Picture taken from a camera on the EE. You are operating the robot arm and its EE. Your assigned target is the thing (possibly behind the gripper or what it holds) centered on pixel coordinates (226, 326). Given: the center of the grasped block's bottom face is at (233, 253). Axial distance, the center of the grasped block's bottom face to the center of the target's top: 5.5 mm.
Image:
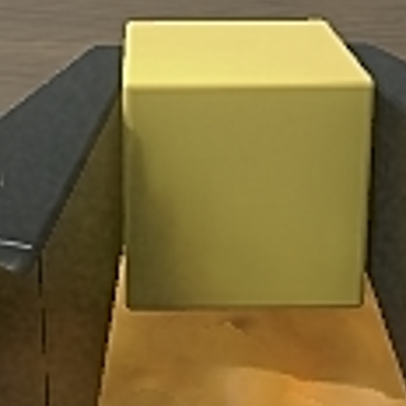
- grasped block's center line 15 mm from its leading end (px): (235, 129)
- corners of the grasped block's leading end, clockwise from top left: (128, 207), (320, 205), (365, 310), (124, 313)
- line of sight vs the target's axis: 53°
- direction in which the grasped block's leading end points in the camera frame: [0.00, 0.98, 0.20]
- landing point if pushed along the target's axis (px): (232, 294)
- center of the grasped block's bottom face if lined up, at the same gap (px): (227, 283)
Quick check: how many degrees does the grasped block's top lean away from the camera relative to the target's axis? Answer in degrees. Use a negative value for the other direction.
5
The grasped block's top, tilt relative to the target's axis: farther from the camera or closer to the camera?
farther
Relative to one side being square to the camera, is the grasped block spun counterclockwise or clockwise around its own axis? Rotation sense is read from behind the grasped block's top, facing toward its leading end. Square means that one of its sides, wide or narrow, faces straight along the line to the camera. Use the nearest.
counterclockwise
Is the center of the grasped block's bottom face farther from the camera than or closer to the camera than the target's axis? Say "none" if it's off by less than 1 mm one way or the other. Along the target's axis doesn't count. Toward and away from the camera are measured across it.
farther
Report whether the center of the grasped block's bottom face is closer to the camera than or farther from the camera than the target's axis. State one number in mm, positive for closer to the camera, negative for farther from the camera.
-6
